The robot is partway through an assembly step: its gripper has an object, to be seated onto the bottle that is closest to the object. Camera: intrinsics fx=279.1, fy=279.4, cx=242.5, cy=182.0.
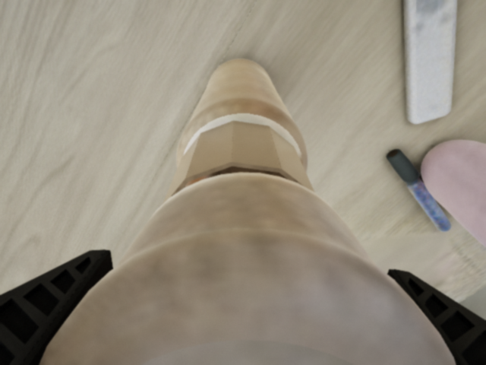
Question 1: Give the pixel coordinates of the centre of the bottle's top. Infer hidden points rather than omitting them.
(241,237)
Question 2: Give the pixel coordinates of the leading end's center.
(245,277)
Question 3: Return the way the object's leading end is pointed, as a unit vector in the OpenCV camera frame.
[0.00, -0.30, 0.95]
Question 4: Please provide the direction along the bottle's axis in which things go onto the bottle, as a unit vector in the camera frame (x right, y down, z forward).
[-0.02, -0.50, 0.87]
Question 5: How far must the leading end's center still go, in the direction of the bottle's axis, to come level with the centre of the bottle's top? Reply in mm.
17.3 mm
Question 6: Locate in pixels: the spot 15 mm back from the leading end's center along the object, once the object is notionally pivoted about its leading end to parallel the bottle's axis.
(246,325)
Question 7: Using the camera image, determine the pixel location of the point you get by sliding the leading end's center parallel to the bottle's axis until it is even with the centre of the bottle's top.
(244,237)
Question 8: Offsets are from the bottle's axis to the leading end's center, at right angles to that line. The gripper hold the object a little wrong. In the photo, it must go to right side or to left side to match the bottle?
Left side
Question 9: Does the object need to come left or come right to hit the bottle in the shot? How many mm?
Left, 0.9 mm
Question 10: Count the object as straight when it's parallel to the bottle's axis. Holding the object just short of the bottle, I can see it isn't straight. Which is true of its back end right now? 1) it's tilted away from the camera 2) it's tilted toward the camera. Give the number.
2
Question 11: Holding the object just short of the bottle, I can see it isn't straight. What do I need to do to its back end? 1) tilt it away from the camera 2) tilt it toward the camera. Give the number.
1
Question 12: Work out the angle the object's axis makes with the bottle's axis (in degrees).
12
